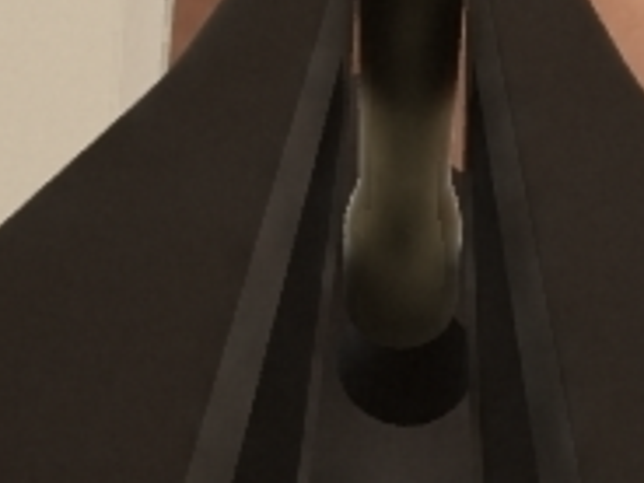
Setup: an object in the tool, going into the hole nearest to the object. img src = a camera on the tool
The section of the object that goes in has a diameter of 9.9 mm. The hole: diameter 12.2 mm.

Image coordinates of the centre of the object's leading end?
(400, 305)

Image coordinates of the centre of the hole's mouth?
(405, 359)

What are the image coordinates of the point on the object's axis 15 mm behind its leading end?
(405, 171)

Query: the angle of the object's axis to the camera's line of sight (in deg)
43.0

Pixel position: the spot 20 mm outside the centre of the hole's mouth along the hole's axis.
(419, 205)

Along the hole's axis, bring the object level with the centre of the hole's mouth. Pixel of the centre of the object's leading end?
(397, 341)

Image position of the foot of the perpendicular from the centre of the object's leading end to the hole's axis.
(409, 323)

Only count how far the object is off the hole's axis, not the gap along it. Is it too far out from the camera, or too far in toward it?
Too far out from the camera, 1.6 mm.

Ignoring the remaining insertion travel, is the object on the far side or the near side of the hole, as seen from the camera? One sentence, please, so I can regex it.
It is on the far side.

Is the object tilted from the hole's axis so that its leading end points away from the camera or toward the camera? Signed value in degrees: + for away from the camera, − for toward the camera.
-7.0

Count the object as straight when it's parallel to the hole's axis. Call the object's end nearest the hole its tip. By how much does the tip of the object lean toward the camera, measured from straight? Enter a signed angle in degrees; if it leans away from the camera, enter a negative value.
7.0°
